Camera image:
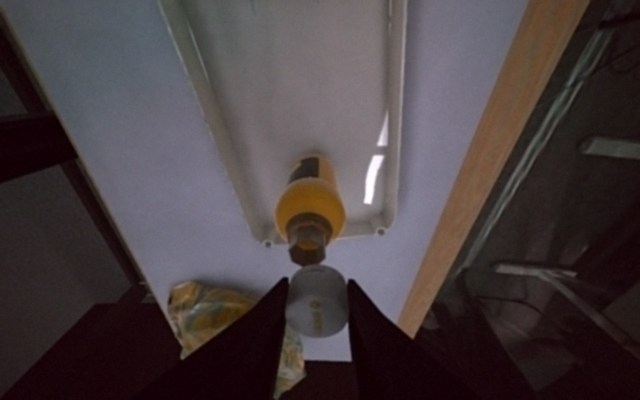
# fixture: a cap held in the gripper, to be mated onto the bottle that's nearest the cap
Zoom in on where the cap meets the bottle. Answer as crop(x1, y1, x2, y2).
crop(240, 200, 400, 360)
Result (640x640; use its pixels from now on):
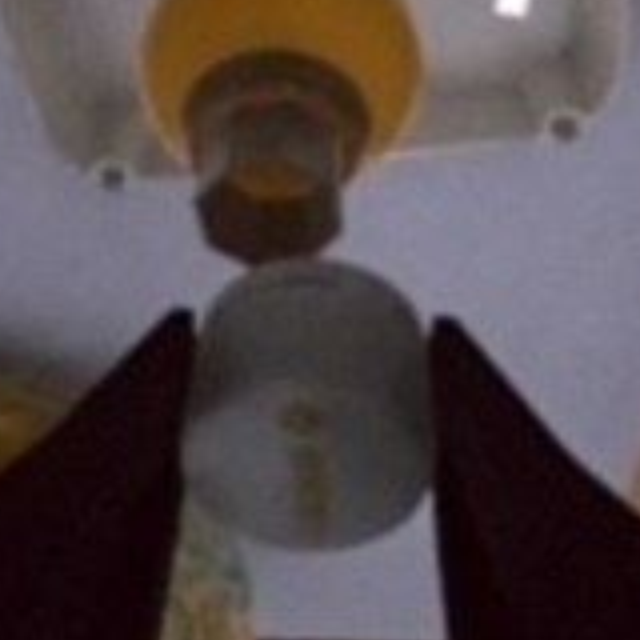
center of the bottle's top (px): (269, 218)
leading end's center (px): (312, 345)
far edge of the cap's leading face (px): (306, 424)
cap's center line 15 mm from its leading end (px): (308, 444)
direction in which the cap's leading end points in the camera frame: [0.02, -0.42, 0.91]
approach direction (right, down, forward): [0.00, -0.50, 0.86]
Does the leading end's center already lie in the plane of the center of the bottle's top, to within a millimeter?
no
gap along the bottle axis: 27 mm
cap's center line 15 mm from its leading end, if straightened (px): (310, 451)
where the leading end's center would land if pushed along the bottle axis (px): (314, 202)
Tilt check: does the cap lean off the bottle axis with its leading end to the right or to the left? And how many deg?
right, 1°
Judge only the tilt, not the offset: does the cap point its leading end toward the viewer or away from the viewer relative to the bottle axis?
away
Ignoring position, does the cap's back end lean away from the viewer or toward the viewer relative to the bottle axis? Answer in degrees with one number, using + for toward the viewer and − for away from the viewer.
5
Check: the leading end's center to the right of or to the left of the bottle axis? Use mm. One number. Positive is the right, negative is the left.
7
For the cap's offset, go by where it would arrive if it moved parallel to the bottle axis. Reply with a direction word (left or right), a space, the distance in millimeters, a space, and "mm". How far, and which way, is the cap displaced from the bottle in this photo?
right 7 mm
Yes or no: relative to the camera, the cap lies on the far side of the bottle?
No
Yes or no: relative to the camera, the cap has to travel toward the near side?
No
